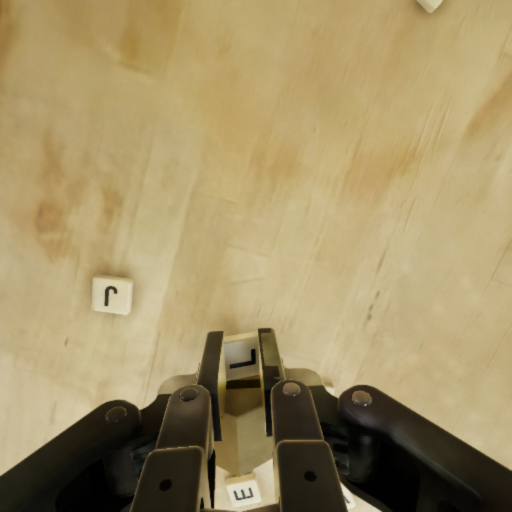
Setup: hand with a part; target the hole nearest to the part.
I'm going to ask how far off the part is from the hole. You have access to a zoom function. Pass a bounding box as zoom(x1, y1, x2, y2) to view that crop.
zoom(190, 290, 310, 410)
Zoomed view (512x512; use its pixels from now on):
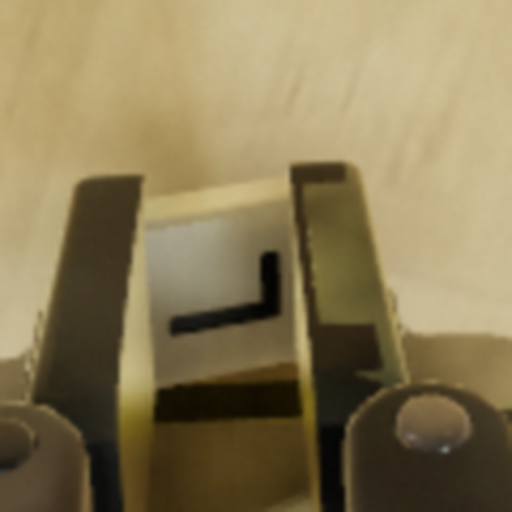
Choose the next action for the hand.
Twist the part 14 degrees clockwise, as seen from its back end. Move the part 2.5 mm left and 3.7 mm closer to the camera. Then slide it straight in.
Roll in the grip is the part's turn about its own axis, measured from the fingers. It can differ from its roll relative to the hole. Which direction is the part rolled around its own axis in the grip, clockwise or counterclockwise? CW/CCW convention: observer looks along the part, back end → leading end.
Counterclockwise
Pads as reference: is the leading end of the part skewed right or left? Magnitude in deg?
0 degrees
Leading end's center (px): [226, 364]
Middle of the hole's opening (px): [204, 402]
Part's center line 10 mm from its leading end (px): [222, 277]
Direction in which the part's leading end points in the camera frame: [0.04, 0.97, 0.25]
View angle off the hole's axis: 54 degrees
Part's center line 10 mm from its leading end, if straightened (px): [222, 277]
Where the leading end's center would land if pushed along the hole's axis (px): [227, 377]
